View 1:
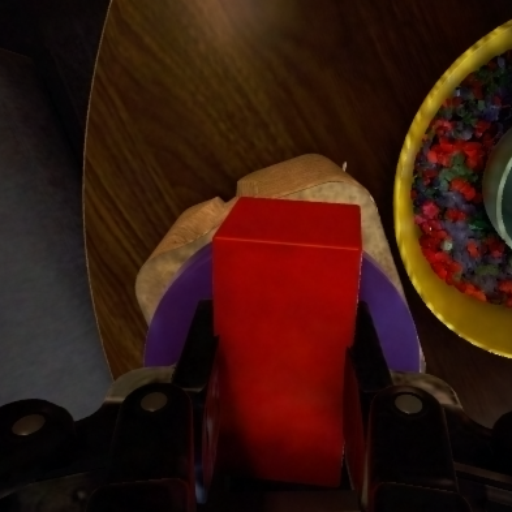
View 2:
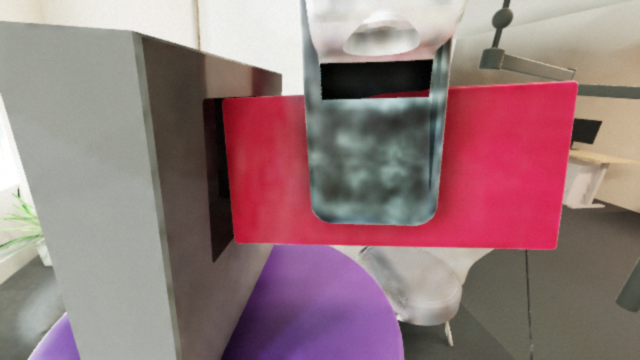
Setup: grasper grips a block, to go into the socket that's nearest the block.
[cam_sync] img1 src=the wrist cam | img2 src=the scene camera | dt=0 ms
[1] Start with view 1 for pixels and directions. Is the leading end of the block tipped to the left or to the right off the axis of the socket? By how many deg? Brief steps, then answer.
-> Leading end at (283, 440)
50 mm back along its center line: (292, 258)
If it were straight, that would be at (285, 249)
The difference has a component of 7.0 px to the right
At about 4.44 px/mm, that's 7.0 / 4.44 = 1.6 mm
Its tail end leans asin(1.6 / 50) = 2° that way, so its leading end points to the left
Answer: Left, 2 deg
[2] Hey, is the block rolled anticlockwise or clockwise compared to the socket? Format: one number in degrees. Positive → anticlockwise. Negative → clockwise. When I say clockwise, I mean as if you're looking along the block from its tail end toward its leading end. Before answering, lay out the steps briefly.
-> Across its leading end, its midline runs from (227, 434) to (341, 446)
Matched to the socket, that would run from (226, 439) to (340, 440)
So it's rolled about 8° clockwise
Answer: -8
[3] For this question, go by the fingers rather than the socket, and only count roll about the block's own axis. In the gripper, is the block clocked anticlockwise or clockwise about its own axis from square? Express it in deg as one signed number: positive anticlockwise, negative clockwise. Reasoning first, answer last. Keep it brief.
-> Across its leading end, its midline runs from (227, 434) to (341, 446)
Square in the fingers, that would run from (226, 438) to (340, 441)
So it's rolled about 6° clockwise
Answer: -6
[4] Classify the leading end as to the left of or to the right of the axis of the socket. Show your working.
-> Leading end at (283, 440), socket at (291, 448)
Gap along the axis ≈ 2.5 mm
Pushed straight in, it lands at (283, 448)
Its miss has a component of 7.8 px to the left
Scale that way ≈ 3.93 px/mm
Offset = 7.8 / 3.93 = 2.0 mm
Answer: Left
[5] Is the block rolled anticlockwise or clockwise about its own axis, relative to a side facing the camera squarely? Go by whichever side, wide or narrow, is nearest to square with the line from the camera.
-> Clockwise
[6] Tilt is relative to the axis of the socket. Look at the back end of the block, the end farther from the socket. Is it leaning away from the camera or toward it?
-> Toward it
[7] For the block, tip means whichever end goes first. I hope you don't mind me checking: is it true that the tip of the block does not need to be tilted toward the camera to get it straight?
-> No
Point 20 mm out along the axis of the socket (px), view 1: (292, 377)
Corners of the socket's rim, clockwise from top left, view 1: (231, 415), (345, 414), (366, 489), (223, 492)
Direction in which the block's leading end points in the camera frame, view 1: [-0.04, 0.93, 0.37]
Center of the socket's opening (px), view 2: (241, 166)
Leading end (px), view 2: (254, 165)
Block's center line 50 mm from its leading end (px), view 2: (471, 162)
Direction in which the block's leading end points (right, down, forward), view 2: [-0.99, 0.01, 0.13]
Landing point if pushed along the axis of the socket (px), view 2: (244, 164)
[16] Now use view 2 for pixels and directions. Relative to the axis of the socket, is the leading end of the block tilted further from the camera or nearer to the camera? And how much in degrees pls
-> Further, 4 deg
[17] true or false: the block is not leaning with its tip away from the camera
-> false
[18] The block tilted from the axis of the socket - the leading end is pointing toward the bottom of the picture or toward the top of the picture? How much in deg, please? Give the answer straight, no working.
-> Down, 7 deg
